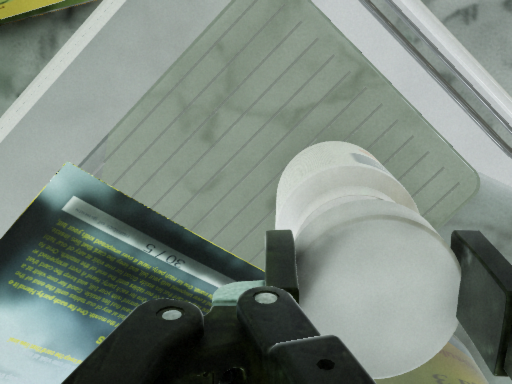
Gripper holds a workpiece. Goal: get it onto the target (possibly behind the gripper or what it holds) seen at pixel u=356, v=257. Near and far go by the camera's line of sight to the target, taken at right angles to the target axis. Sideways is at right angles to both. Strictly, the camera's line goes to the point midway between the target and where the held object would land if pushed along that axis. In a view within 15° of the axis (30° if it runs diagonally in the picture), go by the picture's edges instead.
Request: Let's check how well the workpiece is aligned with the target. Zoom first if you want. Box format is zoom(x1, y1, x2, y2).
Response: zoom(200, 104, 480, 384)
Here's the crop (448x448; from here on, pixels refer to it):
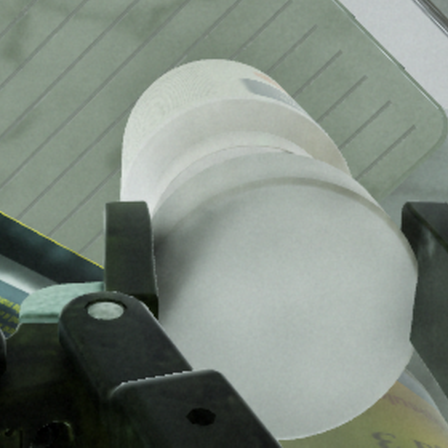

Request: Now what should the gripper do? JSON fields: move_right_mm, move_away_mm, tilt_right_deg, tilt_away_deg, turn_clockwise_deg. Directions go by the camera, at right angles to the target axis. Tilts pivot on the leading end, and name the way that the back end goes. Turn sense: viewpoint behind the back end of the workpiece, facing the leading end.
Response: {"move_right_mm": -0.4, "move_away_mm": -0.1, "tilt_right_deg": -1, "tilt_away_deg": -4, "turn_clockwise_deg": 0}

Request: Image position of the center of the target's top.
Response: [250, 245]

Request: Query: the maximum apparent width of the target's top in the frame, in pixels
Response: 210 px

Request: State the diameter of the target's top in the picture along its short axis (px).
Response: 195 px

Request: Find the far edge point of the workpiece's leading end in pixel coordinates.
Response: [307, 388]

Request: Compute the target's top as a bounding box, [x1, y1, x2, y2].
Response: [147, 146, 354, 341]

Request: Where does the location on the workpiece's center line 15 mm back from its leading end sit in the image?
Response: [280, 314]

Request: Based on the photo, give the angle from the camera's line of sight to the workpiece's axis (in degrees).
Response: 25°

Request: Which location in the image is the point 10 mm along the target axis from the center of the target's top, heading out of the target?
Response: [256, 262]

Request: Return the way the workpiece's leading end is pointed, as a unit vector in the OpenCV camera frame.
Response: [0.00, -0.26, 0.97]

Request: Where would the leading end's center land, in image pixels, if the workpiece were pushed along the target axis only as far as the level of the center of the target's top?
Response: [251, 245]
